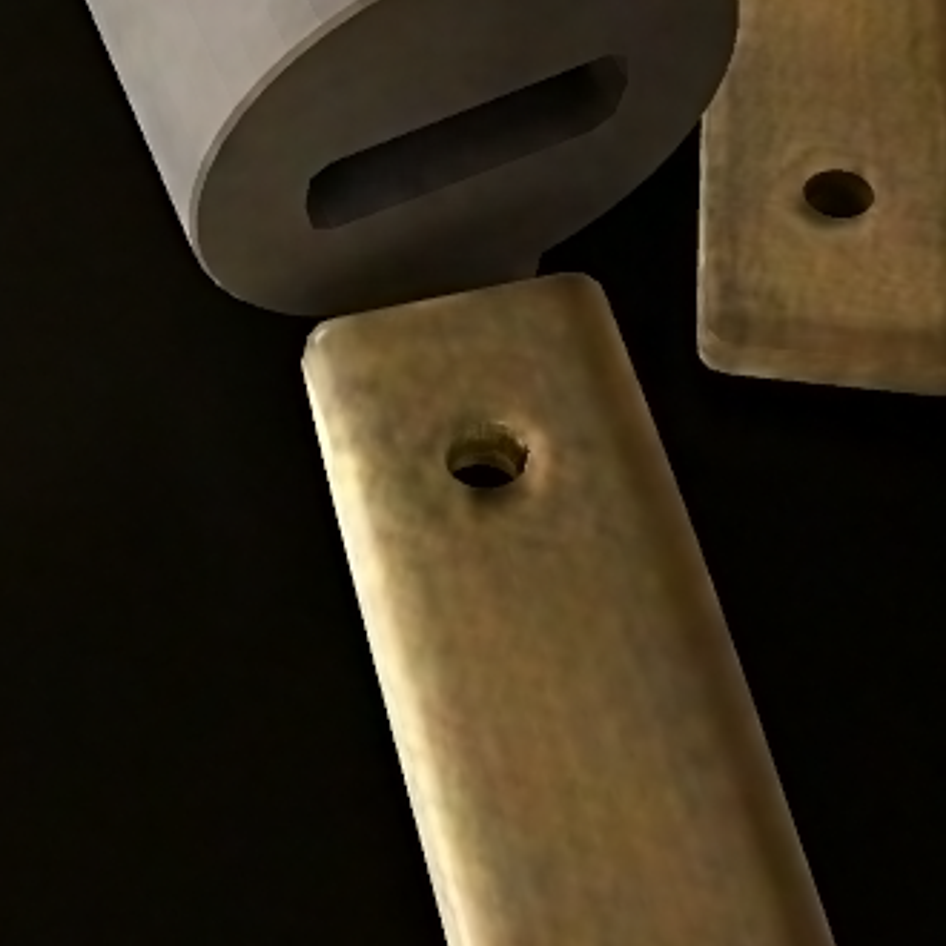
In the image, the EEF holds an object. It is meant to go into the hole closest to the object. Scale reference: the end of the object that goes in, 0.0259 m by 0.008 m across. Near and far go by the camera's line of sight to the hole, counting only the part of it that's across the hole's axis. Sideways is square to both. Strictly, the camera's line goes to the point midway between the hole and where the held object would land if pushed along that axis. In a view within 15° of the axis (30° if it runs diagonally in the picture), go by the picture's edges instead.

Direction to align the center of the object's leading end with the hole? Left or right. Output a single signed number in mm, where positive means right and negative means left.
7.9
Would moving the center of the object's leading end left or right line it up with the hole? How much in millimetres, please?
7.9 mm right
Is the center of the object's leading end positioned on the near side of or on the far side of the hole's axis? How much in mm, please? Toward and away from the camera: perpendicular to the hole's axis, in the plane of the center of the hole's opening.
11.1 mm to the far side
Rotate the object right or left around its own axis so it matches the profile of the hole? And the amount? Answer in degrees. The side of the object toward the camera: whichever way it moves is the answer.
1 degree left
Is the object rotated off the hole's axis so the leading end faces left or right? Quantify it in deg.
9 degrees right
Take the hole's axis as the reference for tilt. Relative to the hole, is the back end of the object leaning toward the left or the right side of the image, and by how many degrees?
Toward the left side, 9 degrees
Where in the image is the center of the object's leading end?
(443, 308)
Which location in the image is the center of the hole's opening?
(465, 145)
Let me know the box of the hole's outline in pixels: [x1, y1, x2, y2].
[299, 45, 631, 238]
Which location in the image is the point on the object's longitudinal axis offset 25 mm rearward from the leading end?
(520, 576)
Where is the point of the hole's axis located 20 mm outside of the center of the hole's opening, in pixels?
(576, 343)
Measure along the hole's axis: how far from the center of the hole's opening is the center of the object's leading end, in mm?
6.6 mm
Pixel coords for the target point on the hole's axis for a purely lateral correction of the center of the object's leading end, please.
(500, 208)
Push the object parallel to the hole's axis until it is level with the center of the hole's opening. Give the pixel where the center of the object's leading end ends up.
(412, 248)
